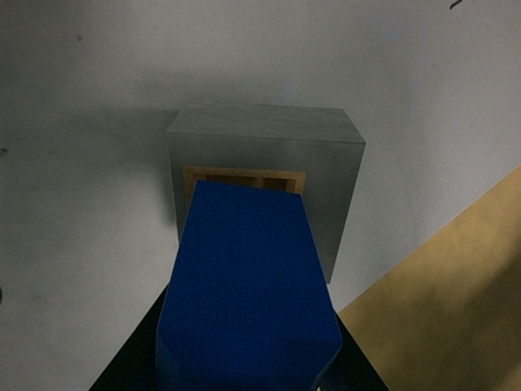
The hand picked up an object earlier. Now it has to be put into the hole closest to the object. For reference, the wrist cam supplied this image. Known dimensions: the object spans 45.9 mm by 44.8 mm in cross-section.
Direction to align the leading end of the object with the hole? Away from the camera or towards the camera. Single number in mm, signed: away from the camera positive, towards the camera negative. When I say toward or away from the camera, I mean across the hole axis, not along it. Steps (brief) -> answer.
Leading end at (241, 227), hole at (243, 217)
Gap along the axis ≈ 7.9 mm
Pushed straight in, it lands at (242, 216)
Its miss has a component of 0.2 px towards the camera
Scale that way ≈ 1.64 px/mm
Offset = 0.2 / 1.64 = 0.1 mm
Final answer: +0.1

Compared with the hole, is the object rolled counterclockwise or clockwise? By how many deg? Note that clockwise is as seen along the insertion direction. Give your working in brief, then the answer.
Across its leading end, its midline runs from (192, 220) to (289, 233)
Matched to the hole, that would run from (192, 226) to (290, 227)
So it's rolled about 8° clockwise
Final answer: 8° clockwise

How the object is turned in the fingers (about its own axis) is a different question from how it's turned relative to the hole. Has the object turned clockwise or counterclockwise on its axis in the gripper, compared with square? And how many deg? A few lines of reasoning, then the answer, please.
Across its leading end, its midline runs from (192, 220) to (289, 233)
Square in the fingers, that would run from (192, 226) to (290, 227)
So it's rolled about 9° clockwise
Final answer: 9° clockwise

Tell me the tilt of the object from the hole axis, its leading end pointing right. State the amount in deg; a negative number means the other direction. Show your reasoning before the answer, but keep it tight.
Leading end at (241, 227)
50 mm back along its center line: (240, 321)
If it were straight, that would be at (232, 322)
The difference has a component of 8.0 px right
At about 3.03 px/mm, that's 8.0 / 3.03 = 2.6 mm
Its back end leans asin(2.6 / 50) = 3° that way, so its leading end points left
Final answer: -3

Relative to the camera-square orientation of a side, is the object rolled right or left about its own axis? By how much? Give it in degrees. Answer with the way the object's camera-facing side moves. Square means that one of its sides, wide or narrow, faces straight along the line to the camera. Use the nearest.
9° right

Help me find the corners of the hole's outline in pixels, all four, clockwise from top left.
(191, 173), (296, 179), (286, 253), (197, 249)

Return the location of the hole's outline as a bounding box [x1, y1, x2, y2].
[191, 173, 296, 253]

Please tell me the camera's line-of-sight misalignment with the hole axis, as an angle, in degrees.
37

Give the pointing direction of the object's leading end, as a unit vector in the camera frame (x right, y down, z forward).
[-0.04, -0.54, 0.84]
